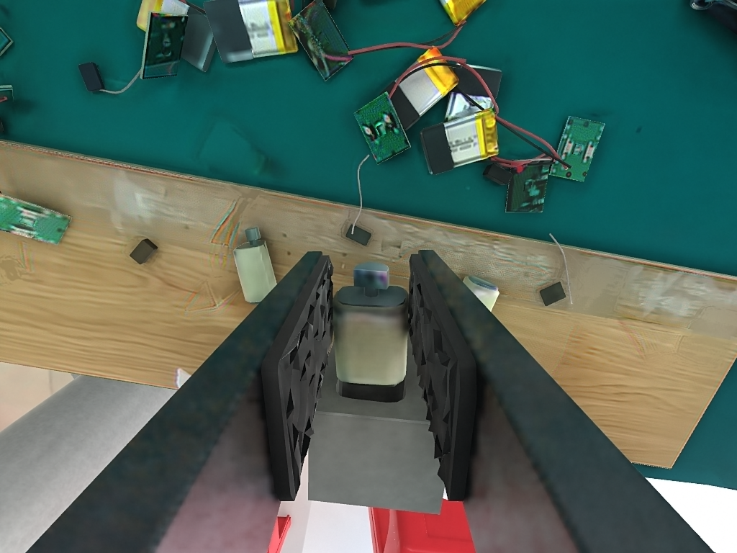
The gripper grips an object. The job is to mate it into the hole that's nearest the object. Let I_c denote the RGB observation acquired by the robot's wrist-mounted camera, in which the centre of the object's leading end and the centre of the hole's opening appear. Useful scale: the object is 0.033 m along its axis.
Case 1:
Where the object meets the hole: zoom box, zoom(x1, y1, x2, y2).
zoom(260, 190, 510, 440)
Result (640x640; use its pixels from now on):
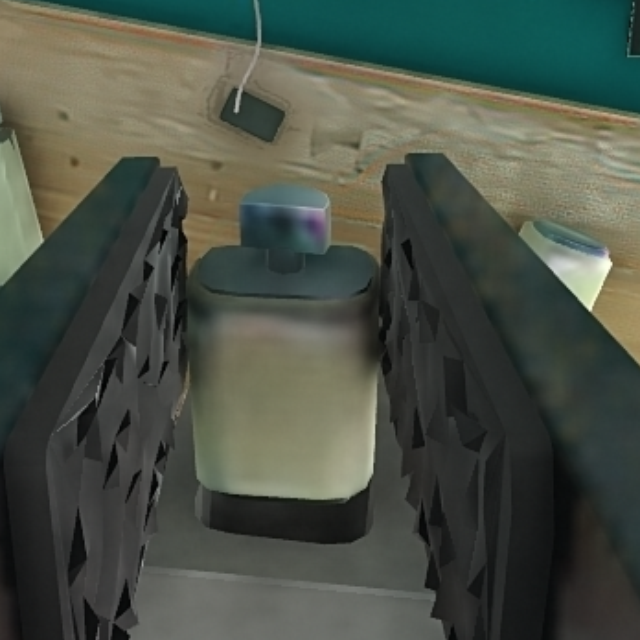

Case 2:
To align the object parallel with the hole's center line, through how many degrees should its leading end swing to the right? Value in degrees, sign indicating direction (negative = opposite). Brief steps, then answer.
Leading end at (285, 471)
30 mm back along its center line: (284, 233)
If it were straight, that would be at (303, 223)
The difference has a component of 18.1 px to the left
At about 9.75 px/mm, that's 18.1 / 9.75 = 1.9 mm
Its rear end leans asin(1.9 / 30) = 4° that way, so its leading end points to the right
Final answer: -4

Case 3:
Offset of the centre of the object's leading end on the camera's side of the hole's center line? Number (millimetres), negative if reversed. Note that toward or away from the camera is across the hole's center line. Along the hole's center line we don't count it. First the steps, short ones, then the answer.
Leading end at (285, 471), hole at (286, 501)
Gap along the axis ≈ 5.5 mm
Pushed straight in, it lands at (282, 511)
Its miss has a component of 11.0 px nearer to the camera
Scale that way ≈ 5.29 px/mm
Offset = 11.0 / 5.29 = 2.1 mm
Final answer: 2.1

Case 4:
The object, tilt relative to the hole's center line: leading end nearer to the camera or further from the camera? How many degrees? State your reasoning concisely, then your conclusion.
If it were straight, the object would be seen about 56° from end-on
It's seen about 50° from end-on
Its rear end leans 56 - 50 = 6° nearer to the camera, so its leading end points further from the camera
Final answer: further, 6°

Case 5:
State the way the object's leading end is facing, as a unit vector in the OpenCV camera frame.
[0.01, 0.92, 0.40]
